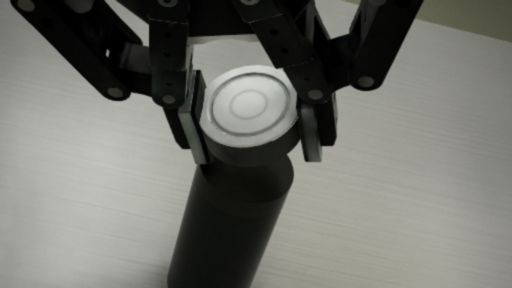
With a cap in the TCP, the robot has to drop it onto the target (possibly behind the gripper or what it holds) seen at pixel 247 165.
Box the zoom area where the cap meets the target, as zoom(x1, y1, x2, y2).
zoom(120, 20, 330, 230)
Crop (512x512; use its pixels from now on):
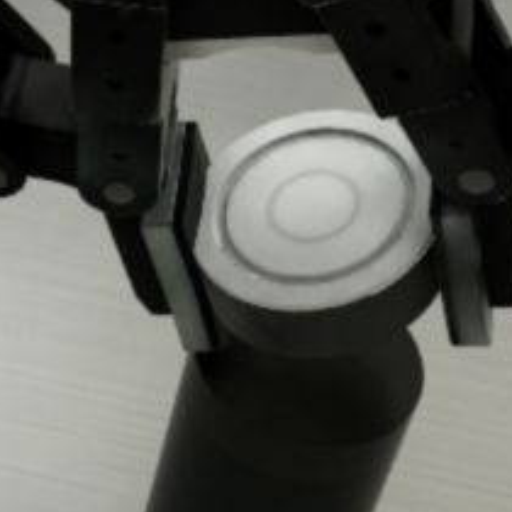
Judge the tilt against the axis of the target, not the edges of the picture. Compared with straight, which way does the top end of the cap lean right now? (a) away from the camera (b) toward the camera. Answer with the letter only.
b
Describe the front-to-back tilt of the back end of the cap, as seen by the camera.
Leaning toward the camera
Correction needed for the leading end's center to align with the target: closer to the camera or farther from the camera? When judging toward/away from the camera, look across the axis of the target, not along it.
farther
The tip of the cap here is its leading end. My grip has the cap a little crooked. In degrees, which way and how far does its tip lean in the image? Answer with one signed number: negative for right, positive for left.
-20.6°
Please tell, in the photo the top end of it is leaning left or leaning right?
left
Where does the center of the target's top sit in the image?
(309, 354)
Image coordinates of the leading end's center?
(327, 257)
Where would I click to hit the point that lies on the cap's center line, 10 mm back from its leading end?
(316, 217)
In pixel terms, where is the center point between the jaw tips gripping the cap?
(343, 312)
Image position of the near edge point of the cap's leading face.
(302, 358)
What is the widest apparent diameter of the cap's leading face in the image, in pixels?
251 px
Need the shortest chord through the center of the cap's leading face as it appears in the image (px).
190 px
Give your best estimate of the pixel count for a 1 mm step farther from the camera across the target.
4.2
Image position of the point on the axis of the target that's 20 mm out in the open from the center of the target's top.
(337, 273)
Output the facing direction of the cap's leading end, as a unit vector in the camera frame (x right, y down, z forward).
[0.16, 0.61, 0.77]
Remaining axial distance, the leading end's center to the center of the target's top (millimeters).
24 mm
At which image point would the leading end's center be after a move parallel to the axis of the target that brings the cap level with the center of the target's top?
(294, 355)
